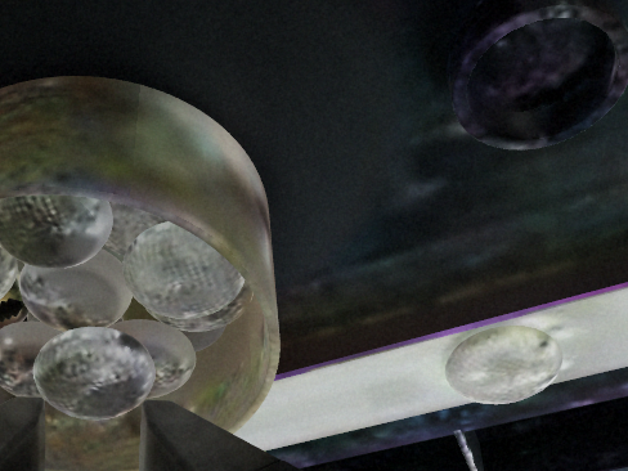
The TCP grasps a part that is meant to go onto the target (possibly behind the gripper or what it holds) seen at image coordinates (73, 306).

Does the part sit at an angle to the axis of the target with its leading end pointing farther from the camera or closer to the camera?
farther
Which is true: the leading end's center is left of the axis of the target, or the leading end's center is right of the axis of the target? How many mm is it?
right, 3.9 mm
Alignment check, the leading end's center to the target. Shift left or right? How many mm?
left, 3.9 mm
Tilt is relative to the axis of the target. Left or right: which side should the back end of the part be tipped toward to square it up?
Left
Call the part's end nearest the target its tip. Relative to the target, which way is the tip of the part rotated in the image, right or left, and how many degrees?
Left, 4 degrees
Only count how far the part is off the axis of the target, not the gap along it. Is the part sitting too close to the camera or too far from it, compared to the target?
Too close
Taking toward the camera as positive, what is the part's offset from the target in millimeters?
0.7 mm
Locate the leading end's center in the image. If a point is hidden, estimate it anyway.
[94, 368]
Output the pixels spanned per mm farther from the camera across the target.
5.2
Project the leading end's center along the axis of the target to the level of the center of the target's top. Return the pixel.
[101, 307]
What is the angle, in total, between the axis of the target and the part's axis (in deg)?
4 degrees
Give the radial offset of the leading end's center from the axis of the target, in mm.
3.9 mm
